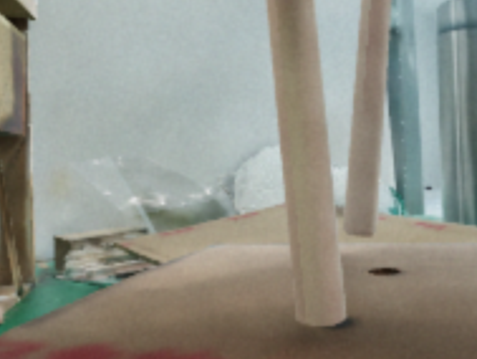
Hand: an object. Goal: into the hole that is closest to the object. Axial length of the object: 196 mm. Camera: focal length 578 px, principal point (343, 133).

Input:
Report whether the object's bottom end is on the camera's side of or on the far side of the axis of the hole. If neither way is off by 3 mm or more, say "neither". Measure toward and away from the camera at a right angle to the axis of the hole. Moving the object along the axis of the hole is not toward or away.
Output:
neither

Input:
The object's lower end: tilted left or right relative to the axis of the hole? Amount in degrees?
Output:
6° left

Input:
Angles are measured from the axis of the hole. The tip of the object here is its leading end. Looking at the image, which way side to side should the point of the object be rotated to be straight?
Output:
Right

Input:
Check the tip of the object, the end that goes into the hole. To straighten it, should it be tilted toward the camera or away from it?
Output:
Away from it

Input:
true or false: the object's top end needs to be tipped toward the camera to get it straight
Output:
true

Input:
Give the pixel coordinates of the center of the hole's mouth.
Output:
(384, 271)

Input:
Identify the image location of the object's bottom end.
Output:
(359, 235)

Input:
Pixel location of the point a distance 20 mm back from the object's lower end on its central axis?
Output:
(369, 98)

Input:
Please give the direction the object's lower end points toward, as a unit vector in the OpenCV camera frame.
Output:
[-0.08, 0.97, -0.24]

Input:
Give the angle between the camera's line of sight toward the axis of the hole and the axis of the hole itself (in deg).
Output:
78

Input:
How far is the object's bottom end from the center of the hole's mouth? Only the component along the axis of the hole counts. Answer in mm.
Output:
4.7 mm

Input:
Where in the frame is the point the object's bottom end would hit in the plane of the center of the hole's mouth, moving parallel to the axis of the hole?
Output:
(360, 269)

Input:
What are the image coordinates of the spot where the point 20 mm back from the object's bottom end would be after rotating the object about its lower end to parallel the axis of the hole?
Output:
(354, 92)
